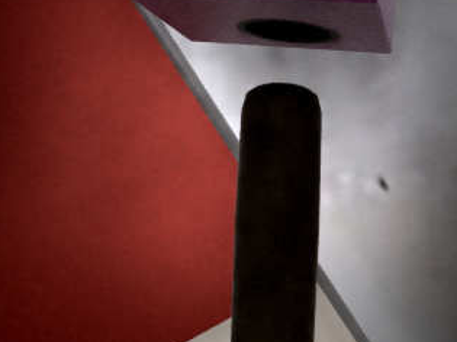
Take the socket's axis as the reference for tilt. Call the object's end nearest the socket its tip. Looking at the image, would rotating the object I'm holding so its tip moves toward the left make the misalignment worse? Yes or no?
Yes
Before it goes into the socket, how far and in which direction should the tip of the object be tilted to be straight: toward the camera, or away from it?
11° toward the camera
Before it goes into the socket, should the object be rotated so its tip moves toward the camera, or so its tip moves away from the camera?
It should be rotated so its tip moves toward the camera.
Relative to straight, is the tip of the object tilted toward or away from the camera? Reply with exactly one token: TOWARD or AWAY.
AWAY
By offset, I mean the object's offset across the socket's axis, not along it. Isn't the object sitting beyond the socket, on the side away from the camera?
Yes
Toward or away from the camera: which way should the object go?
Toward the camera
